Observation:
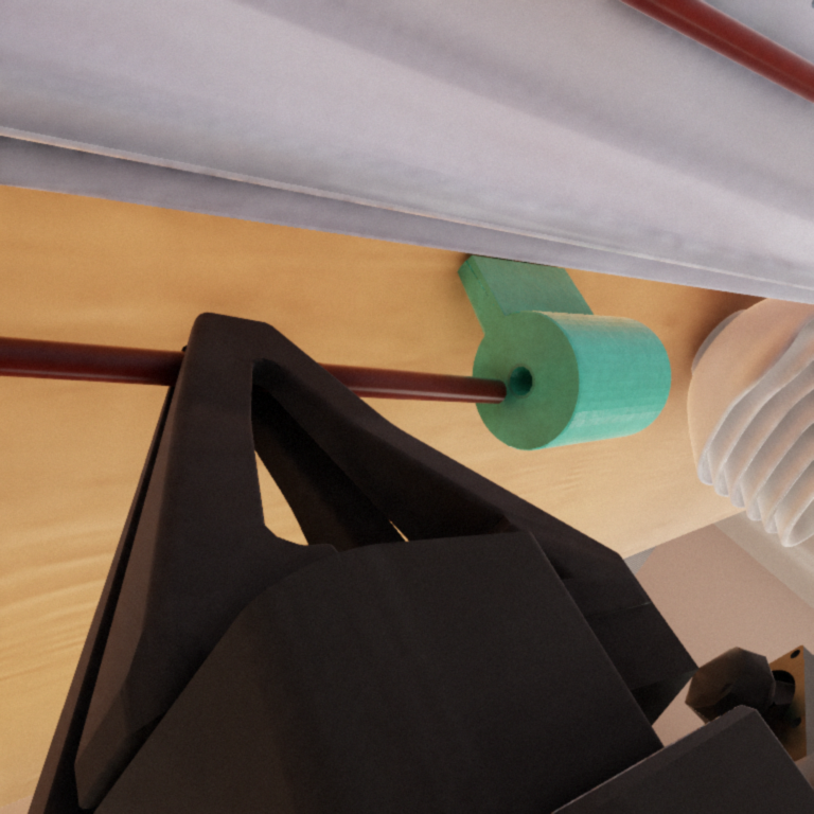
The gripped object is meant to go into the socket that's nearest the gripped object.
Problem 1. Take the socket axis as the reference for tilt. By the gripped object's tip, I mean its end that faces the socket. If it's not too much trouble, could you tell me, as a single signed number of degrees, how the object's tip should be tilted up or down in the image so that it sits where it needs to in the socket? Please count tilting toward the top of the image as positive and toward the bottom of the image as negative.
+4.6°

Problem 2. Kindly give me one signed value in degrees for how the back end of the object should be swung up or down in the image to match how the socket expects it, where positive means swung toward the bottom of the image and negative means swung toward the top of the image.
+4.6°

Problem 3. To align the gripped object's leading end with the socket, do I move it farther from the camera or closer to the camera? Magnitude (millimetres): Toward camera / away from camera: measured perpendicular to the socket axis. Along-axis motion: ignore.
6.8 mm closer

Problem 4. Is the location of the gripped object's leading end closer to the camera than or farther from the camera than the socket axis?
farther

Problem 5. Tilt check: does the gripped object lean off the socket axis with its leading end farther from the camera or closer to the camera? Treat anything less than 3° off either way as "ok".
farther

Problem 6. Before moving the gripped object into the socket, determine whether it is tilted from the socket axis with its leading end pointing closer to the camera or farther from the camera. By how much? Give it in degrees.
4.1° farther
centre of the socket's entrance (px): (521, 381)
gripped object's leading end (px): (496, 391)
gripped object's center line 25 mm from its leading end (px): (429, 386)
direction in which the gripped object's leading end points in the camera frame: [0.73, 0.03, 0.69]
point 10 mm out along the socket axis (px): (494, 382)
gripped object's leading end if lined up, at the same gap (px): (516, 381)
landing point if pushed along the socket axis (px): (501, 391)
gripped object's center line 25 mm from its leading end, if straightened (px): (424, 395)
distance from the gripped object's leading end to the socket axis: 7.2 mm
